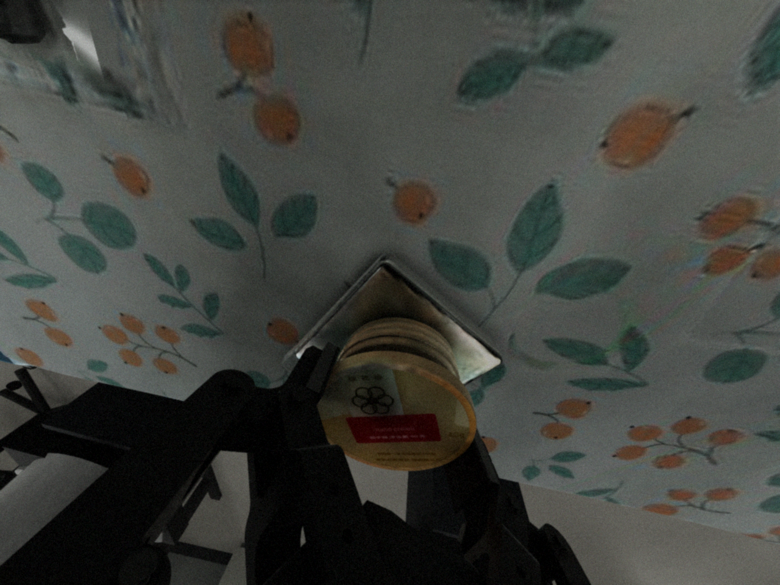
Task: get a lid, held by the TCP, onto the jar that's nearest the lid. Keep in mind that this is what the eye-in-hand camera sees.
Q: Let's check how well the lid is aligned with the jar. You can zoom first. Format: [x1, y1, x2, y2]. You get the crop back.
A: [220, 270, 500, 550]
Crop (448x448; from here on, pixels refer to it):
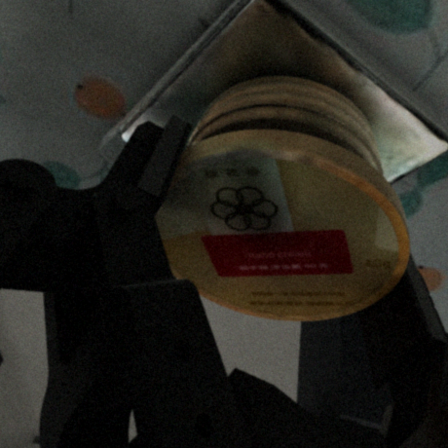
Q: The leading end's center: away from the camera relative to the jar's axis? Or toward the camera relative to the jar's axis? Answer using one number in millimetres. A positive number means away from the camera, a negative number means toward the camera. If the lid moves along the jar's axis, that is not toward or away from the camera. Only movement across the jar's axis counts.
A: -12
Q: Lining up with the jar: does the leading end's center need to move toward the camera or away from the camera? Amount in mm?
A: Away, 12 mm
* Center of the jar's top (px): [279, 197]
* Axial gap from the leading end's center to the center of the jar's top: 21 mm
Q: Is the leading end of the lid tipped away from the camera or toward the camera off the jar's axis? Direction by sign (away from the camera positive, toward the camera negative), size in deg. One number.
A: 1
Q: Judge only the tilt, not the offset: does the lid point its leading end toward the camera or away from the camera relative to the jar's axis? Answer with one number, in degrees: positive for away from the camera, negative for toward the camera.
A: 1
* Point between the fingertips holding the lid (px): [276, 196]
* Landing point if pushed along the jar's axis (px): [283, 172]
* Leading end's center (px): [276, 225]
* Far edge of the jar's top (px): [271, 258]
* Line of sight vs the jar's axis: 50 degrees
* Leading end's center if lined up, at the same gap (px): [272, 251]
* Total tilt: 1 degree
